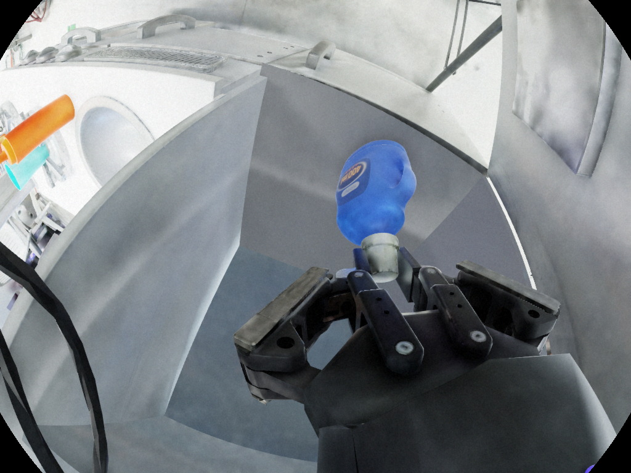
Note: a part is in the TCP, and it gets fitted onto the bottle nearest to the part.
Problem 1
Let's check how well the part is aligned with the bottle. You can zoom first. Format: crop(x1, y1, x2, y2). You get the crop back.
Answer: crop(330, 200, 430, 300)
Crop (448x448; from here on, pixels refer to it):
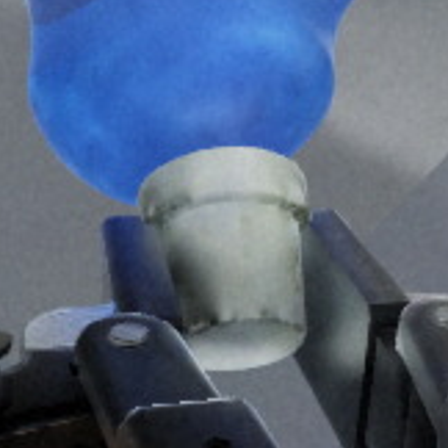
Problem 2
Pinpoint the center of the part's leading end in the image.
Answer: (221, 191)
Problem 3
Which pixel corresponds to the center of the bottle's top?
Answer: (185, 171)
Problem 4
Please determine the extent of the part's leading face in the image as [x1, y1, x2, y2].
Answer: [137, 145, 305, 232]
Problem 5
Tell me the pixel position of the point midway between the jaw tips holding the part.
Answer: (218, 274)
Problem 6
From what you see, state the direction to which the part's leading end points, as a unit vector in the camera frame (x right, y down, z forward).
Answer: [0.03, -0.85, 0.53]
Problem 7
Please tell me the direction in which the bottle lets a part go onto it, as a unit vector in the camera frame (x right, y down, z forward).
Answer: [0.20, -0.72, 0.66]
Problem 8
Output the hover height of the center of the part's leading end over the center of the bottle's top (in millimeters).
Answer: 7.6
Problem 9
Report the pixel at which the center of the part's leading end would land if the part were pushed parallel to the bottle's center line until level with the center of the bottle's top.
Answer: (222, 154)
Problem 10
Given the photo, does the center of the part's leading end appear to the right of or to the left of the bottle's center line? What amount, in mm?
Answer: 5.6 mm right
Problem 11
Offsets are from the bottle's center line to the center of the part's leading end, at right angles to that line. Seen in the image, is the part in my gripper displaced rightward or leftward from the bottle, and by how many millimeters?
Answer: Rightward, 5.6 mm
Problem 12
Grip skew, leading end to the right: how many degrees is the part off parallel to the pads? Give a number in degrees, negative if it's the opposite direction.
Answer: +0.9
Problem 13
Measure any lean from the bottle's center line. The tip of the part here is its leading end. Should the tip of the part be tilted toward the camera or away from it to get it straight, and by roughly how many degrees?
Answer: Away from the camera, 11.8°
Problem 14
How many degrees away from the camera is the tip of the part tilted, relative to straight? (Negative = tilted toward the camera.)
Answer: -11.8°
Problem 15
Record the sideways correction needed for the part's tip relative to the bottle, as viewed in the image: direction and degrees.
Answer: Right, 8.5°
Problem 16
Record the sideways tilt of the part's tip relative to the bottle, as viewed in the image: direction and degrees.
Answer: Left, 8.5°
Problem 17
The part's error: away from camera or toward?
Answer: Toward the camera.
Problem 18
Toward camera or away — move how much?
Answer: 4.1 mm away from the camera.
